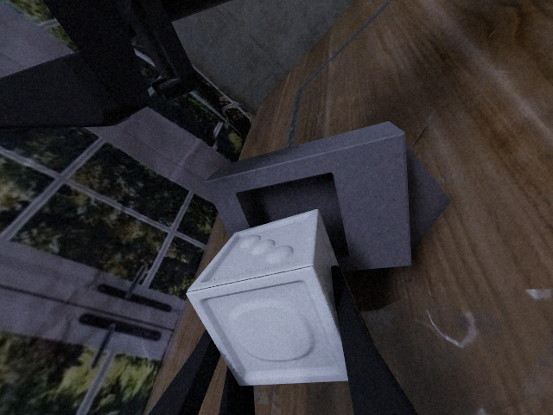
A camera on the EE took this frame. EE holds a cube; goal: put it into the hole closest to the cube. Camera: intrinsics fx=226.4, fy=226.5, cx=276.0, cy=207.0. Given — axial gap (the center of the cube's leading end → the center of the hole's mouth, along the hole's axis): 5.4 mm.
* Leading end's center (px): (290, 259)
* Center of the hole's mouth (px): (294, 225)
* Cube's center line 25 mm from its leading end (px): (282, 287)
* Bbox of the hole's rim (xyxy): [235, 171, 349, 265]
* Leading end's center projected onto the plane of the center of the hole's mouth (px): (291, 253)

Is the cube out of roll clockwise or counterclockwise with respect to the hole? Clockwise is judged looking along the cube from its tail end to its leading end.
Counterclockwise

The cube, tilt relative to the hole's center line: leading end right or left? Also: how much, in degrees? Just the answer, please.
Right, 2°

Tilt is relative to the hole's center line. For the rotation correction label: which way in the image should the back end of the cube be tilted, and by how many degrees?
Right, 2°

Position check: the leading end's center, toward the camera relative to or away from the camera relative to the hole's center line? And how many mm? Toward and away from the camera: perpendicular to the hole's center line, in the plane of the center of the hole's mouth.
Away, 21 mm

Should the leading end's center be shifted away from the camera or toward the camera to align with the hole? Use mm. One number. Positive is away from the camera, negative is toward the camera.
-21

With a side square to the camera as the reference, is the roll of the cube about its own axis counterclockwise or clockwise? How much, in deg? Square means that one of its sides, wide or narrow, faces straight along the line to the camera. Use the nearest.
Counterclockwise, 33°

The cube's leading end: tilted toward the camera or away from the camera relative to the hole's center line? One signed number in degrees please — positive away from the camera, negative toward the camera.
9
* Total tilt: 9°
